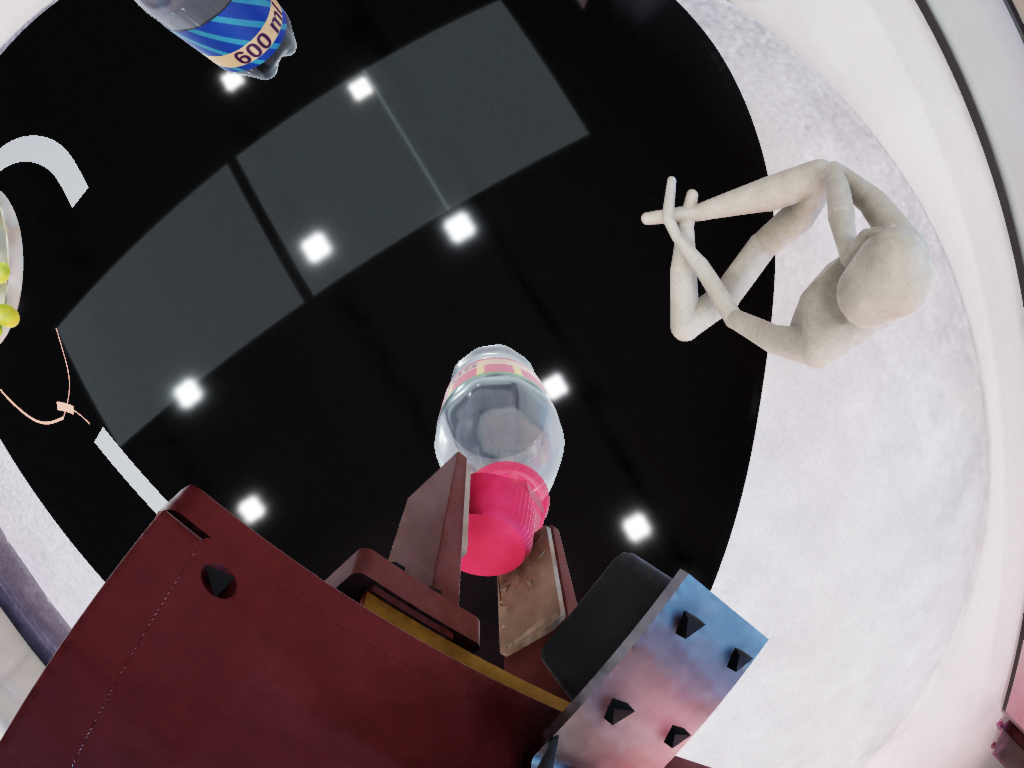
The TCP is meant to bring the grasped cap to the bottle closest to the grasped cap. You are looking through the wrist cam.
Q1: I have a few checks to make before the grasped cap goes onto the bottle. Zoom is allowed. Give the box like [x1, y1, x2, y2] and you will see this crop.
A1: [390, 400, 570, 580]
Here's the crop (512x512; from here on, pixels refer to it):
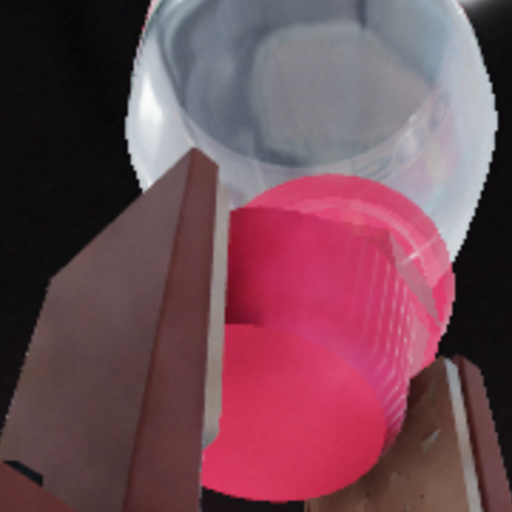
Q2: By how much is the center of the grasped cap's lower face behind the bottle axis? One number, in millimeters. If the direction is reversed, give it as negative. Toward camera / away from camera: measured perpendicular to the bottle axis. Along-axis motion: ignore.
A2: -9.7
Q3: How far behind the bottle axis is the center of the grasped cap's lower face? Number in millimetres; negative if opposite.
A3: -9.7
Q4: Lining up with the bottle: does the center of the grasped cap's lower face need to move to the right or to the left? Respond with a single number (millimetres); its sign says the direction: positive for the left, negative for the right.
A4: -6.3
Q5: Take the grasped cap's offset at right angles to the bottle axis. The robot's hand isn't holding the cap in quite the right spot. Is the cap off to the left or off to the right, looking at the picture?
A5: It's off to the left.
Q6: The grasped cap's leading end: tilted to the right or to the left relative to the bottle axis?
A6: Right
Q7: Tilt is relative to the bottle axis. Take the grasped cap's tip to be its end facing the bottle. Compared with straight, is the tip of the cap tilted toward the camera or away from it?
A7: The tip is tilted 17° toward the camera.
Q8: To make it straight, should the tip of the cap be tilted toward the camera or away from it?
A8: The tip should be tilted 17° away from the camera.
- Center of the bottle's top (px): [336, 352]
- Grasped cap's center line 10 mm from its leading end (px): [262, 376]
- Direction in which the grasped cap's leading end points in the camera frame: [0.12, -0.49, 0.86]
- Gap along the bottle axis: 7.6 mm
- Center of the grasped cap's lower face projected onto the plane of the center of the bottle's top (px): [276, 282]
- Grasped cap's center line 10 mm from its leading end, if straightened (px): [278, 354]
